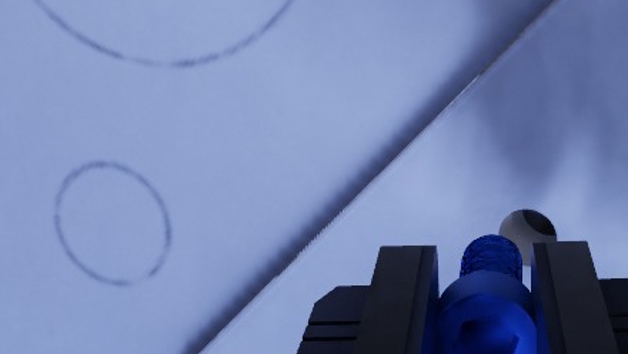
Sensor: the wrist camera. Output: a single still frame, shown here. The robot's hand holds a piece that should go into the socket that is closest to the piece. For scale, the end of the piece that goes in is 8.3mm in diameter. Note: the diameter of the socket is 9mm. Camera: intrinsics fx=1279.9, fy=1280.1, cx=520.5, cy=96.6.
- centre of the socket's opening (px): [527, 238]
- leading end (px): [492, 261]
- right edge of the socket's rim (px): [556, 240]
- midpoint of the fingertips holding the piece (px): [485, 341]
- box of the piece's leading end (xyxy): [461, 233, 522, 290]
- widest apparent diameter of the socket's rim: 59 px
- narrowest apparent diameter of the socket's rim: 53 px
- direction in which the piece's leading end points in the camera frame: [0.01, -0.22, 0.97]
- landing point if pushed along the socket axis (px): [524, 219]
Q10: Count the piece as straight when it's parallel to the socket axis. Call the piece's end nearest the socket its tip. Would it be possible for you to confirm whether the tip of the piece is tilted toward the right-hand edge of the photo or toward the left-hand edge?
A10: It is tilted toward the left-hand edge.
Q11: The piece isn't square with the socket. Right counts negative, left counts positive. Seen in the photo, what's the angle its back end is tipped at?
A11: -14°
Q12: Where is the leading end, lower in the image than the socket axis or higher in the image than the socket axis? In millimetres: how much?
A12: higher, 2.9 mm
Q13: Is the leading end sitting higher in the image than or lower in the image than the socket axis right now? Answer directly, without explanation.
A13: higher
